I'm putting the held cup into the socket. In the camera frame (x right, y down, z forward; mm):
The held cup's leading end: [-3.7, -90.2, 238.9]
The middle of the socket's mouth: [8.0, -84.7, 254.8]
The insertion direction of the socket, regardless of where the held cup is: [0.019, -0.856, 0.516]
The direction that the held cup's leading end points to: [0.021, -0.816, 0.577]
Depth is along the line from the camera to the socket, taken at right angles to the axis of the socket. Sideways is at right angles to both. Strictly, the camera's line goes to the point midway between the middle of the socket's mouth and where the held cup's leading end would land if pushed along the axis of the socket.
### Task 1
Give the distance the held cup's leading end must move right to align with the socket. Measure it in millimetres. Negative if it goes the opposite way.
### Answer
11.8
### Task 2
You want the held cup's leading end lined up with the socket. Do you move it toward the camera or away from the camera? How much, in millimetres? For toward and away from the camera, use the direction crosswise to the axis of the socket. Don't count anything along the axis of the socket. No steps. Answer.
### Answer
16.3 mm away
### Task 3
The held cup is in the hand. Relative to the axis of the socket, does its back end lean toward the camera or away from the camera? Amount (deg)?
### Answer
4 degrees toward
